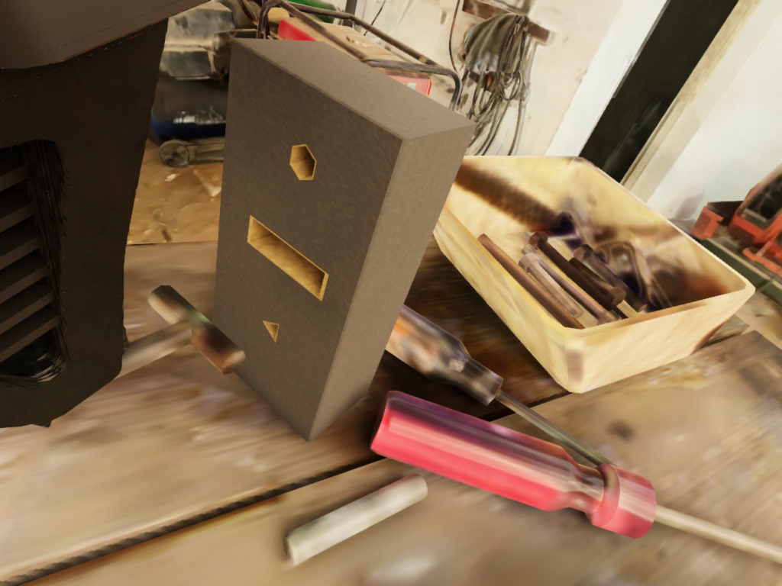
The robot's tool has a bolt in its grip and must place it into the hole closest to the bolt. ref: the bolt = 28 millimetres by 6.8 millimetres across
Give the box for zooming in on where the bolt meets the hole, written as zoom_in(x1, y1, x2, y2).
zoom_in(40, 40, 450, 450)
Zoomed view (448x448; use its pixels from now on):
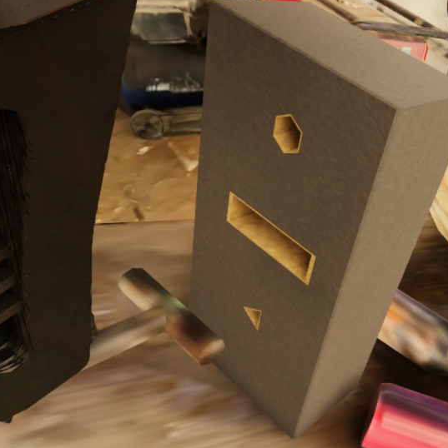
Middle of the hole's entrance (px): (268, 237)
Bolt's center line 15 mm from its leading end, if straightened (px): (118, 339)
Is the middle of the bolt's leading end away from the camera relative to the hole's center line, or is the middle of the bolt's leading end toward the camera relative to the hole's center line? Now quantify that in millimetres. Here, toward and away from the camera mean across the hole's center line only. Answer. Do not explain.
Toward, 3.6 mm
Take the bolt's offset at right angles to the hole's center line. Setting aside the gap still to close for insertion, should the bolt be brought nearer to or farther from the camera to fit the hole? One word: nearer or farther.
farther
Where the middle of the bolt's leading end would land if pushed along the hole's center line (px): (287, 259)
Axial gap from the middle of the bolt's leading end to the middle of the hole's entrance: 31.9 mm
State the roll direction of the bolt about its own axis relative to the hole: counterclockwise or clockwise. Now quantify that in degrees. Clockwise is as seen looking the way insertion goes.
Counterclockwise, 1 deg
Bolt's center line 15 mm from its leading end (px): (118, 337)
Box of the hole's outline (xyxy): [229, 194, 311, 281]
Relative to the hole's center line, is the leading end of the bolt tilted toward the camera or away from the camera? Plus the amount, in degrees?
Away, 2 deg
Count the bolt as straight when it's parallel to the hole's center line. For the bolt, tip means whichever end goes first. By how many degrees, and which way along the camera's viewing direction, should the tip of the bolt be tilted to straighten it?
2° toward the camera
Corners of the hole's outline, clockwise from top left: (233, 194), (311, 255), (304, 281), (229, 221)
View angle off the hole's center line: 53 deg
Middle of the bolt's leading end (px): (183, 308)
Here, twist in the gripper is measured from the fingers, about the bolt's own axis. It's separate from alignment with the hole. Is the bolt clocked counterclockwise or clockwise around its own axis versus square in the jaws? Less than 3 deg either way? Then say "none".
none
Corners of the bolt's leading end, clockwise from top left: (146, 265), (226, 337), (223, 354), (145, 283)
